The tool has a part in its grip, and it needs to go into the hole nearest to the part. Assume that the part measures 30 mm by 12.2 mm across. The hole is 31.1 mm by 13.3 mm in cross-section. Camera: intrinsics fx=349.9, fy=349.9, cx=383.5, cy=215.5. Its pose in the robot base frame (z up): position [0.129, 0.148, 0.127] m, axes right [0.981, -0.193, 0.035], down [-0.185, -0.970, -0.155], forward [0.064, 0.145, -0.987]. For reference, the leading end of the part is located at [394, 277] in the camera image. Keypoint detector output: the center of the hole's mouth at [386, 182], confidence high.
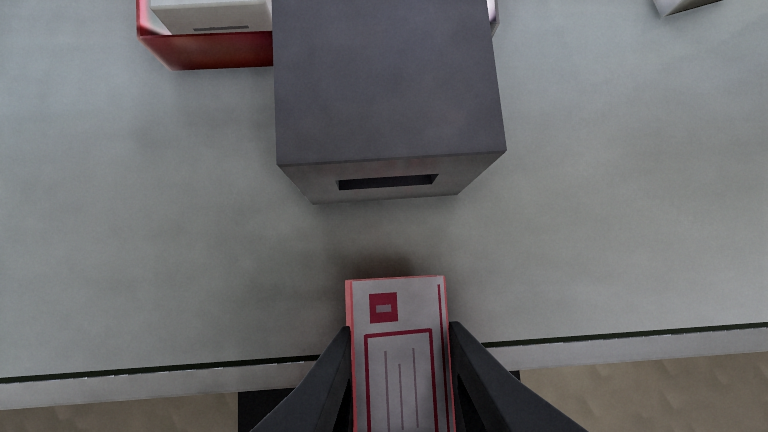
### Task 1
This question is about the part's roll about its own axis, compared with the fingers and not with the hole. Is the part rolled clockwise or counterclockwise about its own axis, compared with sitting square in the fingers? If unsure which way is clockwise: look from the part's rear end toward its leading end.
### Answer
clockwise

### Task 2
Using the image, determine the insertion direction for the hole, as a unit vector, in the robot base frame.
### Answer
[0.12, 0.99, 0.00]

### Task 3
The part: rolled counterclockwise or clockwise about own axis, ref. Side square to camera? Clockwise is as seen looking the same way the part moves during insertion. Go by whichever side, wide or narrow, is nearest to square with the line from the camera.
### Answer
clockwise

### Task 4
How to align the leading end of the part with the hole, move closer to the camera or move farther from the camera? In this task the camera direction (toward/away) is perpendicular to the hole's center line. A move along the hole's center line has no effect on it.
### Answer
closer

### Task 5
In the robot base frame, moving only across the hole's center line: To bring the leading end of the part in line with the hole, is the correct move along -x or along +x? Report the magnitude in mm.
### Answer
0 mm

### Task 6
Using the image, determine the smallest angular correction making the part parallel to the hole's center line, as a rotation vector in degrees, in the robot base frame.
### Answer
[-1, 0, 2]

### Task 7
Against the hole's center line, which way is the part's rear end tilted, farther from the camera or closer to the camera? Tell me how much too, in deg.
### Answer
farther, 1°

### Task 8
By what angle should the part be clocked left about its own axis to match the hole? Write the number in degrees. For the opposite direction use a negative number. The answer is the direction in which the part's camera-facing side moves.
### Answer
11

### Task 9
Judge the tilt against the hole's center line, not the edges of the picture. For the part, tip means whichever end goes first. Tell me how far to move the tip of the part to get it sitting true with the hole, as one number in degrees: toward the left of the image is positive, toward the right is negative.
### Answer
2°

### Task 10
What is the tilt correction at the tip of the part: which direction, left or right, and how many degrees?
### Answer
Left, 2°
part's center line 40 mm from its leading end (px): [400, 411]
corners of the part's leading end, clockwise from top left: [344, 280], [431, 275], [445, 275], [349, 281]
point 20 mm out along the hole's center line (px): [391, 245]
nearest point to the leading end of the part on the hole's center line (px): [394, 278]
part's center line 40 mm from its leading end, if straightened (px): [404, 411]
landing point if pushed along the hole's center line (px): [386, 187]
